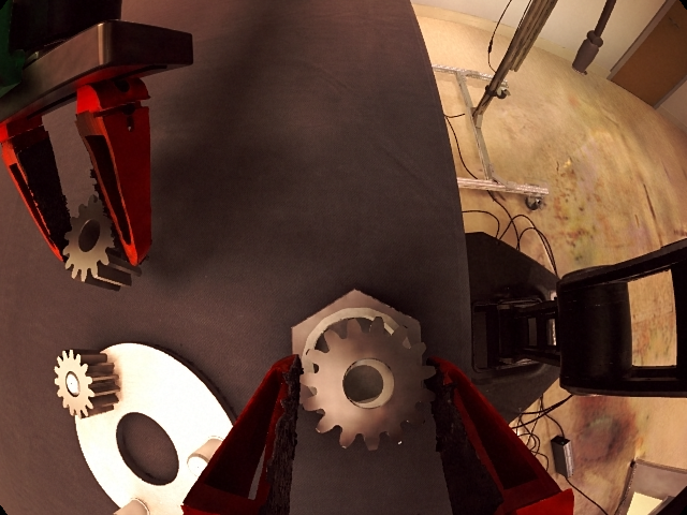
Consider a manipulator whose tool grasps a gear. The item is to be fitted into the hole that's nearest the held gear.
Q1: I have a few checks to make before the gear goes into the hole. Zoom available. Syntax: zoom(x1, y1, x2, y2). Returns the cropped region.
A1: zoom(270, 240, 480, 450)
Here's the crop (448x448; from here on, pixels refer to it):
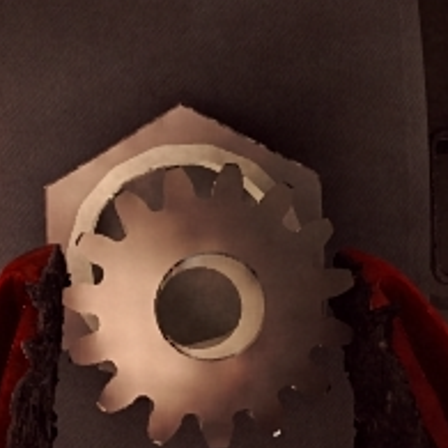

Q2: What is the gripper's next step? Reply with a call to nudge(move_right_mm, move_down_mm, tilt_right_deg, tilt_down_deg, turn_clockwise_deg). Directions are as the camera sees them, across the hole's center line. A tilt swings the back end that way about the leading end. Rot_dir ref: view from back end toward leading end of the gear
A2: nudge(-0.5, -6.4, 1, 11, 0)

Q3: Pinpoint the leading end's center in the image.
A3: (199, 308)

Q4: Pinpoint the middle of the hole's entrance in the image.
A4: (188, 262)

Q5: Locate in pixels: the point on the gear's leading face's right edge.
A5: (316, 302)

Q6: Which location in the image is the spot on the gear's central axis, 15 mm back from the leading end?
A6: (205, 307)

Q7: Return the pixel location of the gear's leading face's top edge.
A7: (197, 193)

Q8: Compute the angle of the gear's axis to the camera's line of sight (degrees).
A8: 3.8

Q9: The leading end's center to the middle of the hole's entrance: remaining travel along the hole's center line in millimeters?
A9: Can't tell exactly when looking along the axis: about 8 to 22 mm. A side view would help.

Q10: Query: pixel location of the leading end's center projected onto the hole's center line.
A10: (196, 273)

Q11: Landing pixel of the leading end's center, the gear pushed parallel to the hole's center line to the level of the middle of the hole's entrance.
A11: (190, 291)

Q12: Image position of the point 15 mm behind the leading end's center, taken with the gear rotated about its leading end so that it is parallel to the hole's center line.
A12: (208, 324)
